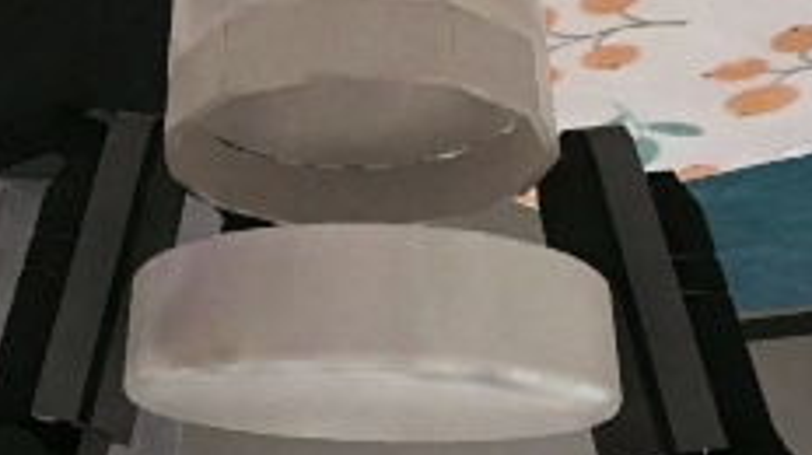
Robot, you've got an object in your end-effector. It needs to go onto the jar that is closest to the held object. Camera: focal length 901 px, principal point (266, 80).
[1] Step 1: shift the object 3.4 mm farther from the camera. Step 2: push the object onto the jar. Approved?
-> Not yet. That move goes the wrong way. Shift the object 3.4 mm closer to the camera. Then push it straight on.
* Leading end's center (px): (364, 298)
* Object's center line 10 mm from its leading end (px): (365, 385)
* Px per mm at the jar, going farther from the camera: 3.2
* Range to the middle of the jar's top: 11.3 cm
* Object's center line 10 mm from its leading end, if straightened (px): (366, 385)
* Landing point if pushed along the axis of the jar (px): (362, 175)
